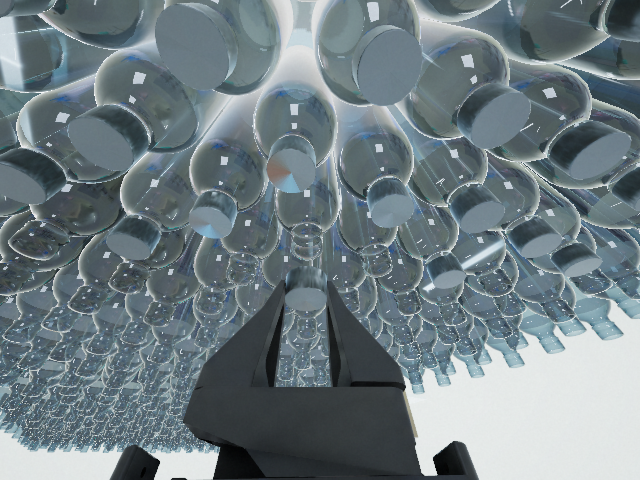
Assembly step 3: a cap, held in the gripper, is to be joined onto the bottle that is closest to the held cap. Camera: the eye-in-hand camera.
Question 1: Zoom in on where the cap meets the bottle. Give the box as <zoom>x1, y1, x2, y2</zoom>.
<zoom>250, 200, 360, 310</zoom>
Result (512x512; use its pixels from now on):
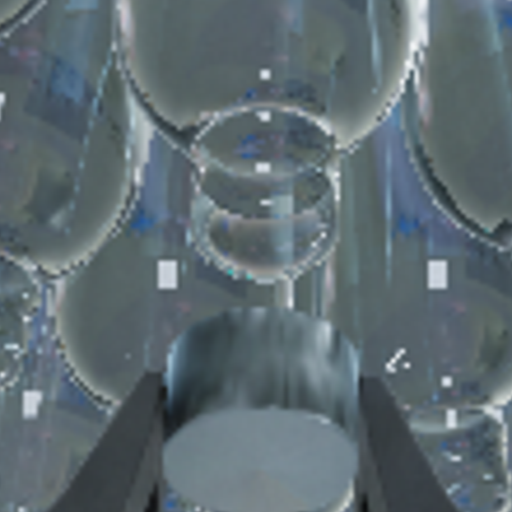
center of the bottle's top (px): [265, 234]
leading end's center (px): [263, 366]
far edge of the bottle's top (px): [265, 282]
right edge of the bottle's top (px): [339, 235]
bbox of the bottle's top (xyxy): [191, 183, 338, 282]
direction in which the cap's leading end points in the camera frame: [-0.02, -0.71, 0.71]
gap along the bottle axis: 28.0 mm
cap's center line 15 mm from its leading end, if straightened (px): [262, 455]
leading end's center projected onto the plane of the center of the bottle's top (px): [263, 227]
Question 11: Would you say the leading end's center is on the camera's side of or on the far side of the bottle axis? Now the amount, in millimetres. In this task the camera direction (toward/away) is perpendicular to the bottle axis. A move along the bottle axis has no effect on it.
camera's side, 1.9 mm
